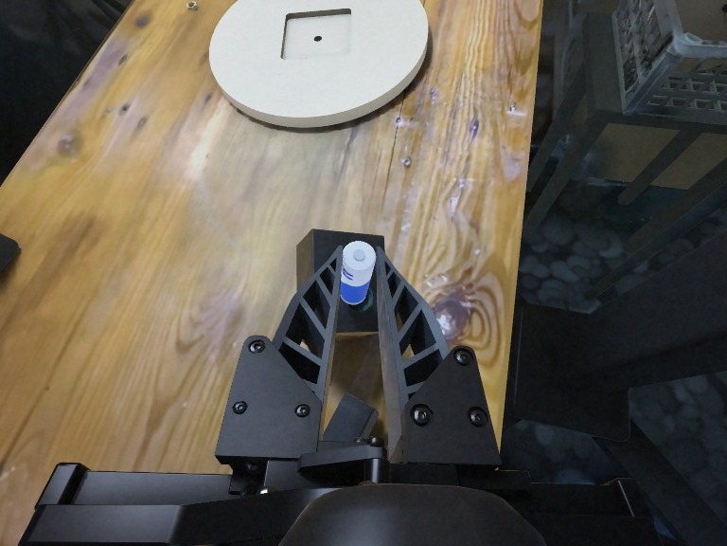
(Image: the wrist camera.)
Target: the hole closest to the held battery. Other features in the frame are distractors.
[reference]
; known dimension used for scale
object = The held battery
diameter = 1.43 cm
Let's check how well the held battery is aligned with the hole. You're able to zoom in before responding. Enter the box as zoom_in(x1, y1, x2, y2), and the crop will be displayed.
zoom_in(290, 210, 440, 360)
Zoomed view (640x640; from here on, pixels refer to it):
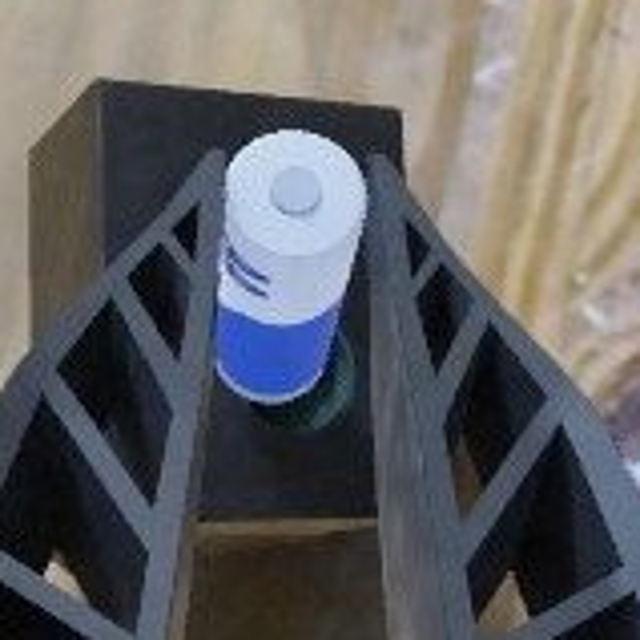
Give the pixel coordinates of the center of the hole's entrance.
[295, 371]
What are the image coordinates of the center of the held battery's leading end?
[269, 350]
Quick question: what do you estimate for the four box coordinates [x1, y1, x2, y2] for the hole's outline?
[238, 310, 349, 431]
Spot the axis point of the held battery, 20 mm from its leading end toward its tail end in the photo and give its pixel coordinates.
[278, 295]
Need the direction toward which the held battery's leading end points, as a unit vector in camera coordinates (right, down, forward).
[-0.08, 0.36, 0.93]
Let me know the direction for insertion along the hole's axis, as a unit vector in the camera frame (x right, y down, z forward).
[-0.41, 0.21, 0.89]
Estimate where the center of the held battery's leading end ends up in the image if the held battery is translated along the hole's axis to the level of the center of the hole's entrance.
[251, 358]
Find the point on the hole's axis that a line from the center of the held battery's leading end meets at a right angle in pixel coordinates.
[314, 363]
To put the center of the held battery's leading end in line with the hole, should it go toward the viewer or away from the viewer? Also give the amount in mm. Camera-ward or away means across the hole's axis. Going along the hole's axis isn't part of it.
5 mm away
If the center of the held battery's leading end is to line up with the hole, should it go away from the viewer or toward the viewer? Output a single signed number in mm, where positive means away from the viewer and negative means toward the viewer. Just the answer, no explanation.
5
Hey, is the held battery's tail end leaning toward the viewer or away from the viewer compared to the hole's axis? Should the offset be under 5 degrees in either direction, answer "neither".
Toward
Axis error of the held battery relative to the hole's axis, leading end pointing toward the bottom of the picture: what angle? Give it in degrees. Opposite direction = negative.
15.3
